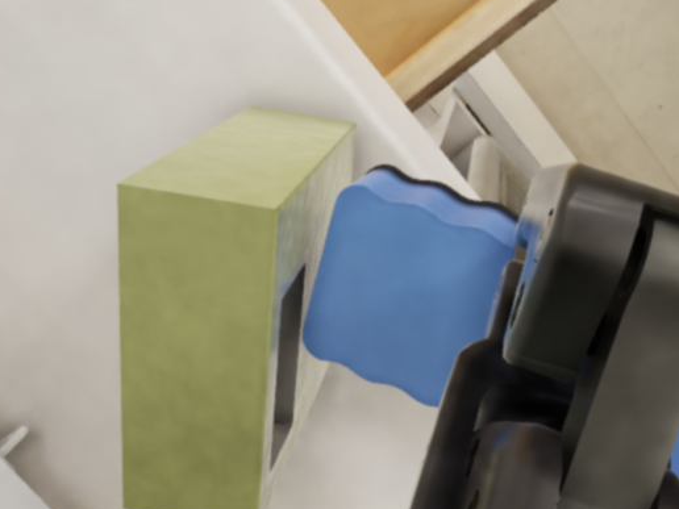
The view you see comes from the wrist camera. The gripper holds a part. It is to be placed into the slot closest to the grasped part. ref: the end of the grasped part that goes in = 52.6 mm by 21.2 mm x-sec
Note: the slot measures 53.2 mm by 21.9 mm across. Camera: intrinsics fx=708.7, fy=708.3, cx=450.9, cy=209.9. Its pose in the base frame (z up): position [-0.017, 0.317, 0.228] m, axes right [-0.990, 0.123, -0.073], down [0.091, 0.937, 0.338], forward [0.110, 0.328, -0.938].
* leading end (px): (332, 253)
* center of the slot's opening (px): (287, 367)
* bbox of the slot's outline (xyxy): [269, 261, 306, 476]
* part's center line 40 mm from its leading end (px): (469, 307)
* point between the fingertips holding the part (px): (530, 325)
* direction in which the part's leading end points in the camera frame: [-0.93, -0.35, 0.14]
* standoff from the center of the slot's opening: 6 mm
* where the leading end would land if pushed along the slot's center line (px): (309, 249)

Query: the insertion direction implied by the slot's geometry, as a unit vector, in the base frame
[0.96, -0.26, 0.00]

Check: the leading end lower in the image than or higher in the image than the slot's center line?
higher

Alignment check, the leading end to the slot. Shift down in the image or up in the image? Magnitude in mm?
down, 32 mm

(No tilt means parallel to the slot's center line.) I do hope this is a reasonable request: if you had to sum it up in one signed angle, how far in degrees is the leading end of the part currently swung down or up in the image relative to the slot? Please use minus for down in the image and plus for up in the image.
+12.3°

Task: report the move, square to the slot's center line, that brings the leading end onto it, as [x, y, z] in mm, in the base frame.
[7.5, 27.5, 14.2]

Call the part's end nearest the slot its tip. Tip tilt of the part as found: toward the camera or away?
As found, the tip is tilted 4.8° away from the camera.

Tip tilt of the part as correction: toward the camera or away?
As correction, the tip should be tilted 4.8° toward the camera.

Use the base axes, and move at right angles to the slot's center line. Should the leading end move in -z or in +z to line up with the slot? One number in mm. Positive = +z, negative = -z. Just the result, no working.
+14

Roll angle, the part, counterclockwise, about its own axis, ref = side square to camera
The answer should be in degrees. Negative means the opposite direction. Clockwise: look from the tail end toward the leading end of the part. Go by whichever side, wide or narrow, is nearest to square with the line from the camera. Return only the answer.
+26.8
